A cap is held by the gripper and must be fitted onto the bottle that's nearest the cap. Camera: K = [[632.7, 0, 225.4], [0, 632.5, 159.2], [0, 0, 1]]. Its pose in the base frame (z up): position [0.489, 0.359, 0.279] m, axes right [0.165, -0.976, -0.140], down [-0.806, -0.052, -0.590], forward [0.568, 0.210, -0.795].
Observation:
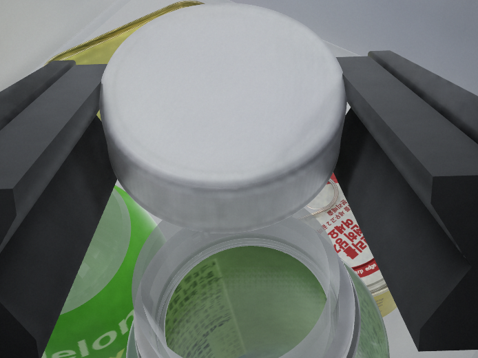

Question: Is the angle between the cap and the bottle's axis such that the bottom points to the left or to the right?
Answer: Left
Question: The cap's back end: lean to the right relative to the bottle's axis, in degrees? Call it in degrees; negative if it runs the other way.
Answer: +7
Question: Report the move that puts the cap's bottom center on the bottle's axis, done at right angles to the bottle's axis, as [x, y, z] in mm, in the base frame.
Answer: [-22.5, -4.2, 0.0]
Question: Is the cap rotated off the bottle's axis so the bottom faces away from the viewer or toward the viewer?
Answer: Away
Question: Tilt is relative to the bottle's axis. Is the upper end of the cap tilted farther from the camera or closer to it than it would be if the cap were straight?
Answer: closer
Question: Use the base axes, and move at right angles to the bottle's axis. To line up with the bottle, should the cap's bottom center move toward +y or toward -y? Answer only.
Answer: -y
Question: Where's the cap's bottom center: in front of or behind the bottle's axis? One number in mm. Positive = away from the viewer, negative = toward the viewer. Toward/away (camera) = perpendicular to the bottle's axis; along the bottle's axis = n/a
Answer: +22
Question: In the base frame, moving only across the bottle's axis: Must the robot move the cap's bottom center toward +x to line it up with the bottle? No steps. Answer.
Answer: No
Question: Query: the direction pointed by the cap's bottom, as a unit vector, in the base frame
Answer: [0.00, 0.13, -0.99]
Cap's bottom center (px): (223, 132)
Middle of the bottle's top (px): (233, 274)
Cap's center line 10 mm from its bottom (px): (222, 94)
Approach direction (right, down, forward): [0.14, 0.59, 0.80]
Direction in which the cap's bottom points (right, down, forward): [0.01, 0.58, 0.81]
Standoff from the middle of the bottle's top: 9 mm
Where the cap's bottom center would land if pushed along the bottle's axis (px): (230, 163)
